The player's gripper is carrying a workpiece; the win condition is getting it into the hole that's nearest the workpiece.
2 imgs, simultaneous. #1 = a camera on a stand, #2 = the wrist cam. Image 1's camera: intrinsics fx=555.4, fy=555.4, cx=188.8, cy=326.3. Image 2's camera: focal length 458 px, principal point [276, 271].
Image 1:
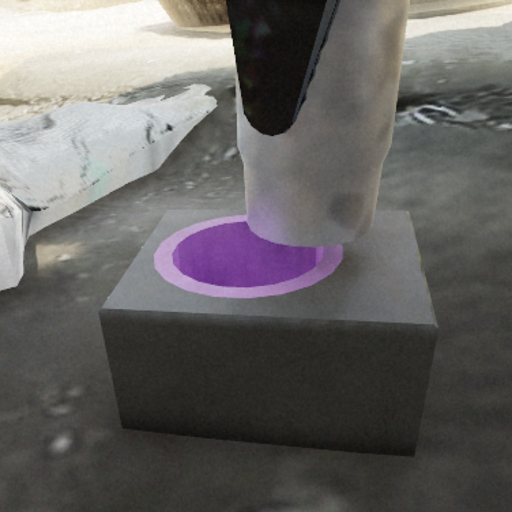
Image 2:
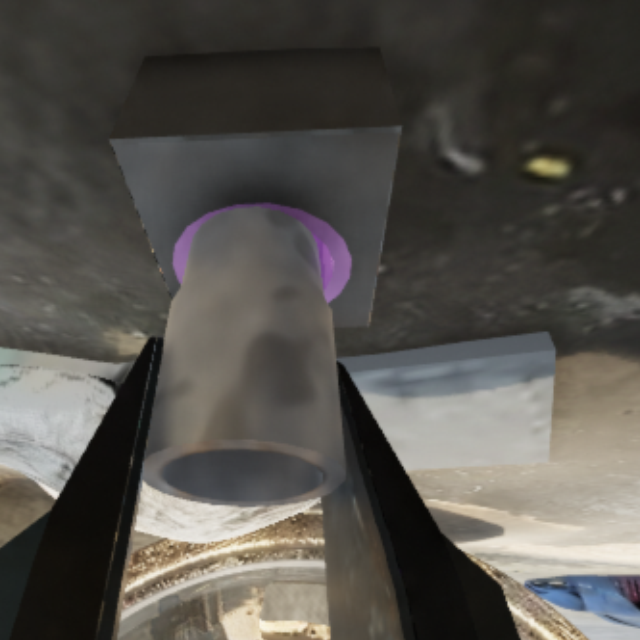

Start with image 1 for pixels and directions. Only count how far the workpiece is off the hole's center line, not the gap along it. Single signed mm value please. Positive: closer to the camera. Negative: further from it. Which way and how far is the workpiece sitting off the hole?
1.1

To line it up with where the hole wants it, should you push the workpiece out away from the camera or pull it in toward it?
Push out

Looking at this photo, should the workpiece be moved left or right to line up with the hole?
It should be moved left.
